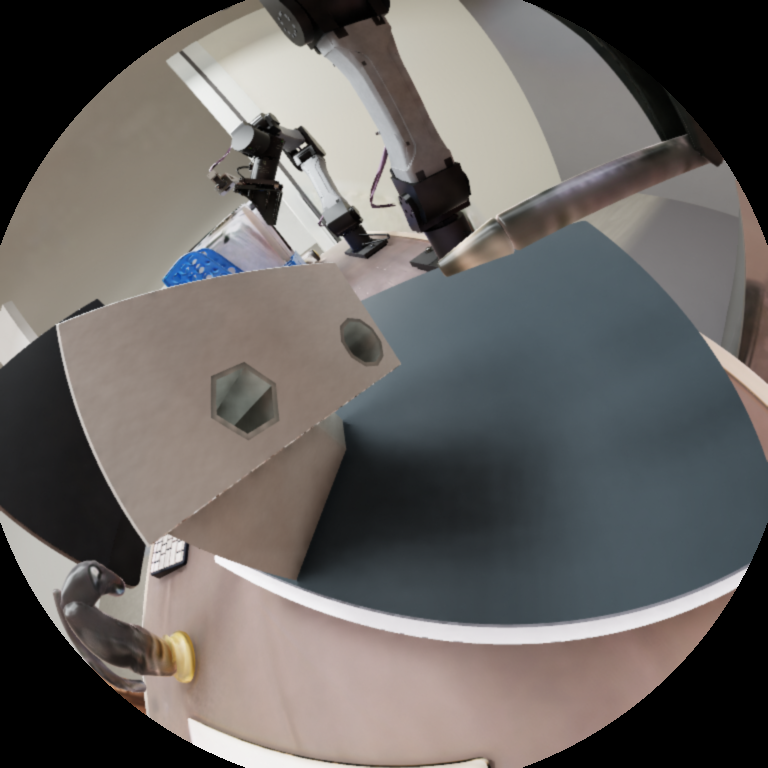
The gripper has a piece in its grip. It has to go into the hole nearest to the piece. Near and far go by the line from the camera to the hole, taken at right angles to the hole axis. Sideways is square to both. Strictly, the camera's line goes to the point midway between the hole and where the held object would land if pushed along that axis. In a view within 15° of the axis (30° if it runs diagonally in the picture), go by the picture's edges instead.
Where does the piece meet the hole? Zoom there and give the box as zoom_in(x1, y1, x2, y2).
zoom_in(300, 140, 570, 410)
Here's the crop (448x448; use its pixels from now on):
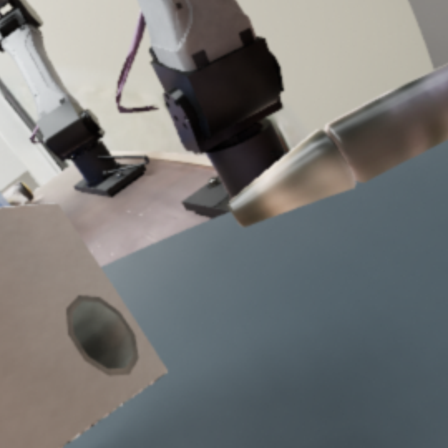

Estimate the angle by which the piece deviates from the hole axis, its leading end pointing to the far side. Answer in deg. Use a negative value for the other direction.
-9

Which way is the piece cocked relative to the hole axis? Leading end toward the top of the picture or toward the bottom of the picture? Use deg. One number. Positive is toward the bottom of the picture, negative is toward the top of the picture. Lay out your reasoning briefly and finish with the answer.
Leading end at [234, 215]
30 mm back along its center line: [411, 119]
If it were straight, that would be at [407, 99]
The difference has a component of 18.6 px toward the bottom of the picture
At about 7.54 px/mm, that's 18.6 / 7.54 = 2.5 mm
Its tail end leans asin(2.5 / 30) = 5° that way, so its leading end points toward the top of the picture
Answer: -5

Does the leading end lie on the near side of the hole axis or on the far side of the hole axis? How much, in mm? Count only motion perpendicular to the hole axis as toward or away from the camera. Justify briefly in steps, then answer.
Leading end at [234, 215], hole at [103, 334]
Gap along the axis ≈ 30.0 mm
Pushed straight in, it lands at [100, 318]
Its miss has a component of 7.5 px to the far side
Scale that way ≈ 3.44 px/mm
Offset = 7.5 / 3.44 = 2.2 mm
Answer: Far side, 2.2 mm
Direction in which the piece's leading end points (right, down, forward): [-0.78, 0.40, 0.47]
